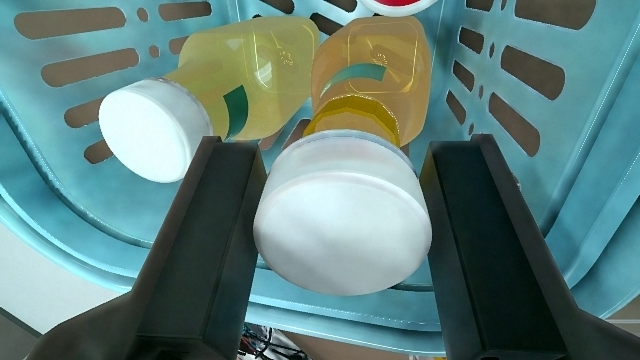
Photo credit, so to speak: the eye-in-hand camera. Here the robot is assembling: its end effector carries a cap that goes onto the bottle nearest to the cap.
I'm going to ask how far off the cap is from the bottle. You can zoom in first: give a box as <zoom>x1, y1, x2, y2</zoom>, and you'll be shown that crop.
<zoom>220, 40, 460, 280</zoom>
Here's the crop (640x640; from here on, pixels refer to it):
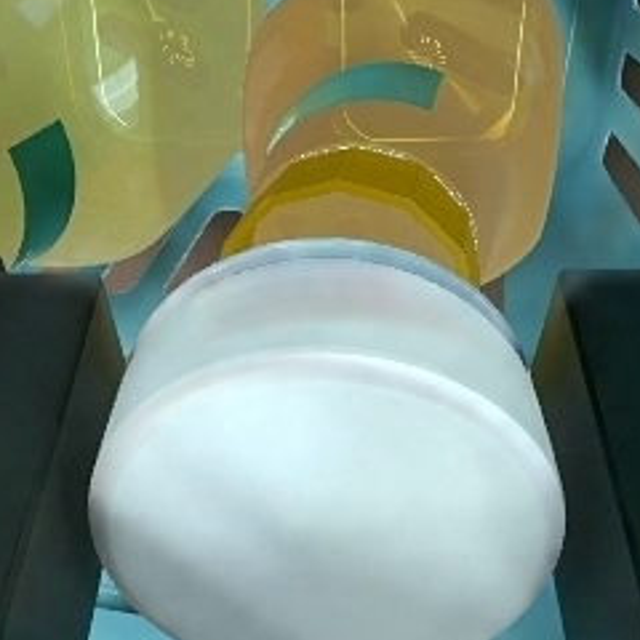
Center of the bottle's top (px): (340, 309)
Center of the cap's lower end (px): (323, 417)
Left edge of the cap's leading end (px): (125, 375)
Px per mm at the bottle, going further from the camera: 7.0
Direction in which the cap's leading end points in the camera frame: [0.07, -0.59, 0.80]
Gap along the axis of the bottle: 25.1 mm
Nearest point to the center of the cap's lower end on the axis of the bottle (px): (299, 427)
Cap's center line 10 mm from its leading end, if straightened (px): (302, 483)
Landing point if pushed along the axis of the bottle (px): (359, 300)
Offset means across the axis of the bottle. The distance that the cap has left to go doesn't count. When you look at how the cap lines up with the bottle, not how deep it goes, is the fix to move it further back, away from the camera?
Yes
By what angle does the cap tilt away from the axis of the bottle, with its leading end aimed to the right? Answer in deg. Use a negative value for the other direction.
-10
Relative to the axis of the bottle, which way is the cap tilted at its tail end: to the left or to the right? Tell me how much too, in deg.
10° right
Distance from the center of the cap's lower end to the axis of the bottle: 2.9 mm
